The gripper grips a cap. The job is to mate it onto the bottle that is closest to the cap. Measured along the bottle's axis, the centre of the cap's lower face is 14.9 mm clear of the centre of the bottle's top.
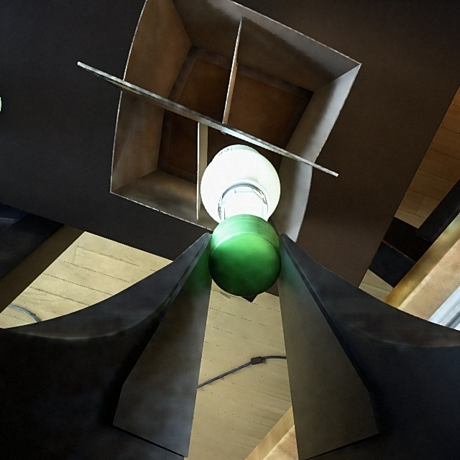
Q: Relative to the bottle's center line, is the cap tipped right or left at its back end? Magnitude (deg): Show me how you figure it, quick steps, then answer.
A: Leading end at (244, 245)
10 mm back along its center line: (244, 257)
If it were straight, that would be at (245, 254)
The difference has a component of 0.4 px left
At about 2.85 px/mm, that's 0.4 / 2.85 = 0.1 mm
Its back end leans asin(0.1 / 10) = 1° that way, so its leading end points right
So: left, 1°
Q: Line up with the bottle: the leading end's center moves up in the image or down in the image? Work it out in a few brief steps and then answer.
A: Leading end at (244, 245), bottle at (243, 215)
Gap along the axis ≈ 14.9 mm
Pushed straight on, it lands at (243, 234)
Its miss has a component of 18.4 px down in the image
Scale that way ≈ 2.32 px/mm
Offset = 18.4 / 2.32 = 7.9 mm
So: up
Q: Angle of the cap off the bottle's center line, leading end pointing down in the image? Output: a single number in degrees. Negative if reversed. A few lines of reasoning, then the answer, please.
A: Leading end at (244, 245)
10 mm back along its center line: (244, 257)
If it were straight, that would be at (245, 254)
The difference has a component of 3.5 px down in the image
At about 2.69 px/mm, that's 3.5 / 2.69 = 1.3 mm
Its back end leans asin(1.3 / 10) = 7° that way, so its leading end points up in the image
So: -7
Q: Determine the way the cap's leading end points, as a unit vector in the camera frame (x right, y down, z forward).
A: [0.02, -0.39, 0.92]
